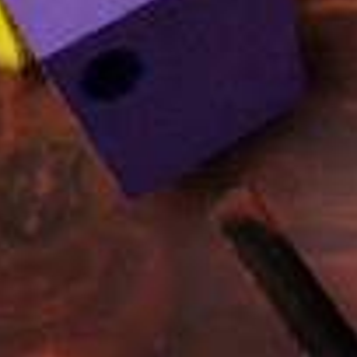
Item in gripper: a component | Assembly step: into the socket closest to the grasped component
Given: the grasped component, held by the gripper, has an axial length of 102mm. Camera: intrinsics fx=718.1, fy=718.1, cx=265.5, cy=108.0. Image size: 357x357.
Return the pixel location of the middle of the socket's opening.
(112, 75)
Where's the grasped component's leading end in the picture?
(227, 197)
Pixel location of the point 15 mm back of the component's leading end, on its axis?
(284, 279)
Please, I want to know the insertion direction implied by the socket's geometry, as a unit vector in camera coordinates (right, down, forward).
[-0.52, -0.63, 0.58]
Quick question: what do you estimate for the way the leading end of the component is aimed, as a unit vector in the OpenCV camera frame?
[-0.57, -0.75, 0.34]
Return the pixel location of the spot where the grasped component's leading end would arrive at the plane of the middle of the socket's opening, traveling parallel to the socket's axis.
(150, 85)
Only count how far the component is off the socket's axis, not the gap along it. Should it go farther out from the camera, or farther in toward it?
Farther in toward the camera, 7.2 mm.
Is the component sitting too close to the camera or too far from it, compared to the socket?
Too far
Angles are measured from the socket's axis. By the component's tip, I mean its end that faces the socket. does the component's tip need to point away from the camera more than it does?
yes
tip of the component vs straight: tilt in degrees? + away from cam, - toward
-15°
